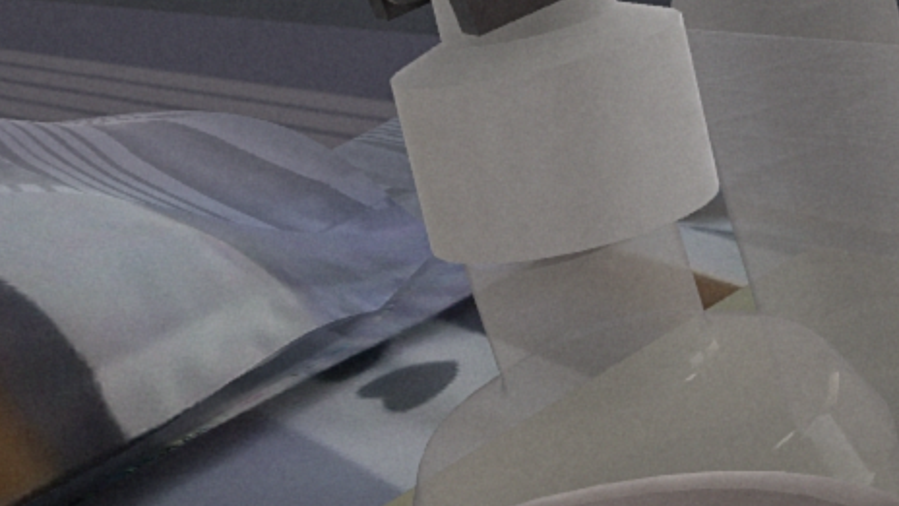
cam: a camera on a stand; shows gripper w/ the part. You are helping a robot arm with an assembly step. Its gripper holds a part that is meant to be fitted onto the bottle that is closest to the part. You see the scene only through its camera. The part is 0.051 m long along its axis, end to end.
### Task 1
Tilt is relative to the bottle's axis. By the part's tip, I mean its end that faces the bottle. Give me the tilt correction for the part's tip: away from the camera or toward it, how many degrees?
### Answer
Away from the camera, 7°
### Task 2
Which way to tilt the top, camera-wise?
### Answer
Toward the camera.
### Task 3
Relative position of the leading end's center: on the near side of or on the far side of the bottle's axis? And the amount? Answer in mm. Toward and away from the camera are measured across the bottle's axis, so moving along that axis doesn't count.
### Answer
near side, 5.9 mm
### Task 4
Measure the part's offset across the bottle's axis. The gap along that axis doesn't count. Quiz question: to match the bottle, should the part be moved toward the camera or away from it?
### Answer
Away from it
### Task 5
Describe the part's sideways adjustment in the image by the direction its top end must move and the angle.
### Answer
Left, 7°
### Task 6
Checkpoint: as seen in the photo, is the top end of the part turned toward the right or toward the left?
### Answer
right
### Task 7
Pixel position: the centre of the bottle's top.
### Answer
(605, 357)
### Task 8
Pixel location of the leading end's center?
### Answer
(574, 221)
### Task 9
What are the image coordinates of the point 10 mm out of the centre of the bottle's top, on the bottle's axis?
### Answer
(573, 257)
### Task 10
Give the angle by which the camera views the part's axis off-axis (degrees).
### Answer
77°
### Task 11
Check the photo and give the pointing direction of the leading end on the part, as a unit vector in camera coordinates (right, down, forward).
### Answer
[0.20, 0.96, 0.18]
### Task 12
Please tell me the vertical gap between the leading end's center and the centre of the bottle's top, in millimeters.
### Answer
15.4 mm
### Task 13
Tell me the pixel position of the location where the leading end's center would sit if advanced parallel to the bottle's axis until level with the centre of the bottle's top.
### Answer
(625, 380)
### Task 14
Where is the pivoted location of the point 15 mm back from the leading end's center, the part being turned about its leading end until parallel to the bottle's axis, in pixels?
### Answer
(523, 60)
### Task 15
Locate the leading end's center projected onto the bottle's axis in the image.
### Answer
(556, 202)
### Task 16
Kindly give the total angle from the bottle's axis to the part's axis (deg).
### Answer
10°
